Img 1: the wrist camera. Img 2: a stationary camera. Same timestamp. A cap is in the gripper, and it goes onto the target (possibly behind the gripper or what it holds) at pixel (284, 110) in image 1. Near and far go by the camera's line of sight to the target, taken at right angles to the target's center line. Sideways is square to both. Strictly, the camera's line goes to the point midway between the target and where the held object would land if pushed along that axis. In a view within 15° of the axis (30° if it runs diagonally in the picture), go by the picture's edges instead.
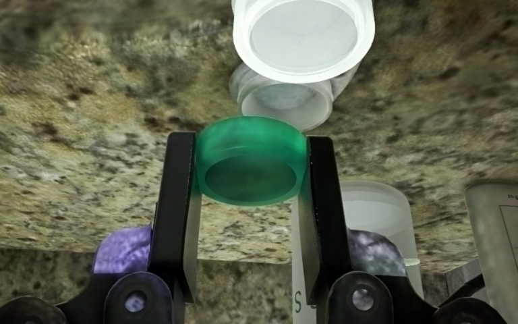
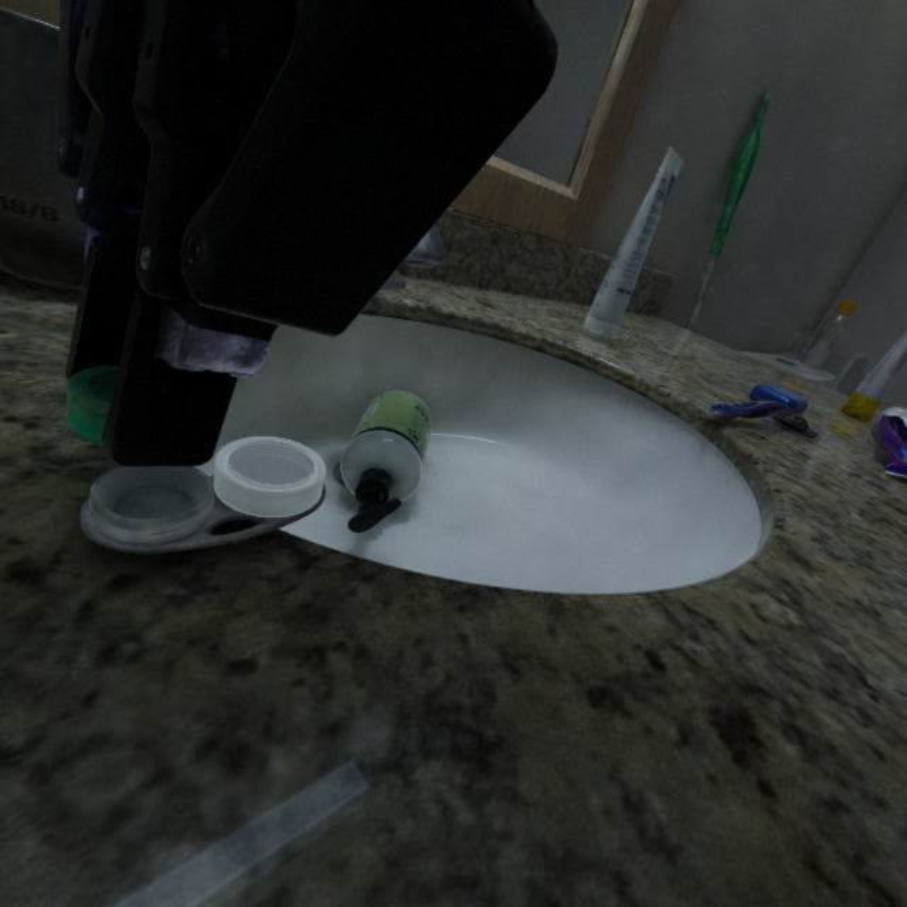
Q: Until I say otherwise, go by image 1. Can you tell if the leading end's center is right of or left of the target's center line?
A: Left
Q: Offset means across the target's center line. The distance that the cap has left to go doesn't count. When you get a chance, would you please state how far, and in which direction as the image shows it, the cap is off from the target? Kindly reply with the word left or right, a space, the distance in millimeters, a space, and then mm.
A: left 9 mm
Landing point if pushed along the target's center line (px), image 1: (252, 108)
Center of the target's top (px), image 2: (155, 487)
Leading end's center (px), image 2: (143, 423)
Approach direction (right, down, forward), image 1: [0.02, -0.89, 0.46]
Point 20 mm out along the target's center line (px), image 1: (285, 174)
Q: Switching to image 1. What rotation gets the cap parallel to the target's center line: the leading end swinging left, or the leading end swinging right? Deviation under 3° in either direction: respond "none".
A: none
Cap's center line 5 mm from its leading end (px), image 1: (250, 167)
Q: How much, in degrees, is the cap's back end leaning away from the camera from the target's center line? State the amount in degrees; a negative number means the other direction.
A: -5.9
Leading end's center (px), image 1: (250, 151)
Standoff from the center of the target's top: 14 mm
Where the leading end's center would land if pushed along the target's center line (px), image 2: (144, 468)
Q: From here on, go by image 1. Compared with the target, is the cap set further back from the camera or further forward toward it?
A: Further forward
